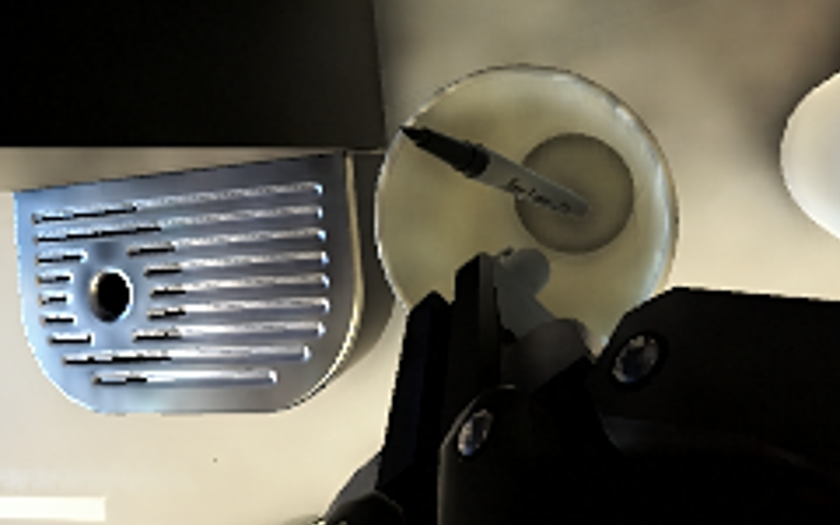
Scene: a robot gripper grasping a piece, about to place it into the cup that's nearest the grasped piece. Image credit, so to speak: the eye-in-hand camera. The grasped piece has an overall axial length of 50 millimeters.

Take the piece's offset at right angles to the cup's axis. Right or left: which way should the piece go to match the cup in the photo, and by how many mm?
Left, 7 mm

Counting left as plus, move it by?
7 mm

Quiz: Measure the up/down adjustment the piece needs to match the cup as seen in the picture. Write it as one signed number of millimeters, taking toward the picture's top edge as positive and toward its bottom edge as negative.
+11 mm
